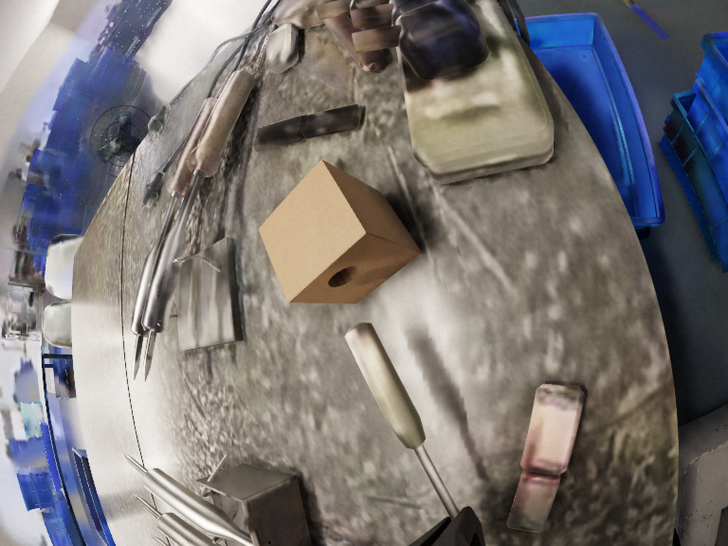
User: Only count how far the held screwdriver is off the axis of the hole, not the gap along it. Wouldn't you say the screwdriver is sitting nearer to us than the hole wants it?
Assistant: No
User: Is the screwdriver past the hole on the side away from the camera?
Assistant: Yes
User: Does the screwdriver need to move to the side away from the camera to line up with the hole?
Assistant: No
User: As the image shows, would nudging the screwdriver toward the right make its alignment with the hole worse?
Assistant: No
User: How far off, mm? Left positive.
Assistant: 5.7 mm
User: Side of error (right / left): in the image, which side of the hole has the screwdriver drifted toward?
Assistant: Left
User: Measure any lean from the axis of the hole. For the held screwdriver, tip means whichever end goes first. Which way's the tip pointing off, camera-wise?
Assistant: Toward the camera.
